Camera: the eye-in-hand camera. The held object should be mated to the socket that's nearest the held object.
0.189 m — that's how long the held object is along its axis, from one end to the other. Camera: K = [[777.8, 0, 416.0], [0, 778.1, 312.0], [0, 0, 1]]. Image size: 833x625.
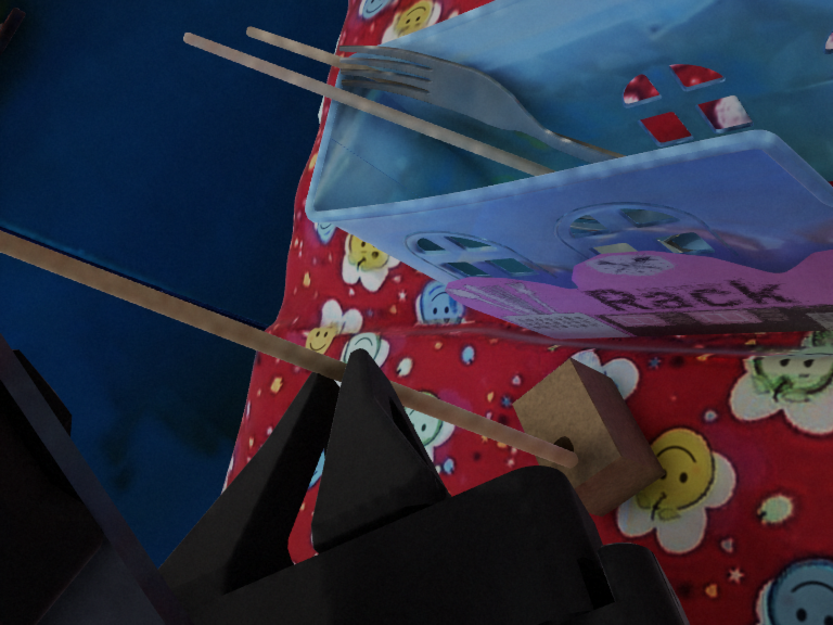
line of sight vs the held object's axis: 35.0°
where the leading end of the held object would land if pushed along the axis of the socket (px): (576, 461)
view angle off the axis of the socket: 36.4°
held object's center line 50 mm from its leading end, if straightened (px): (473, 424)
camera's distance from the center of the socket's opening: 26.6 cm
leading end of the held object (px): (572, 460)
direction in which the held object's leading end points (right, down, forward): [0.68, 0.34, 0.65]
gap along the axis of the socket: 2.1 mm
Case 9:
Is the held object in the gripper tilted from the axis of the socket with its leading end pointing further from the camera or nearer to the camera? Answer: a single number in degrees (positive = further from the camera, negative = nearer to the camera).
0.4
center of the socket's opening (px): (562, 449)
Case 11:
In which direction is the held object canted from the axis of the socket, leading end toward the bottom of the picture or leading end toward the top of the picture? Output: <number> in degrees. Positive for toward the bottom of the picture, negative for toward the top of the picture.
0.6
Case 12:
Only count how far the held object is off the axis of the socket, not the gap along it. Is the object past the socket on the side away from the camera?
No
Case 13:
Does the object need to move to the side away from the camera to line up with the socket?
Yes
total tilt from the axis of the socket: 0.7°
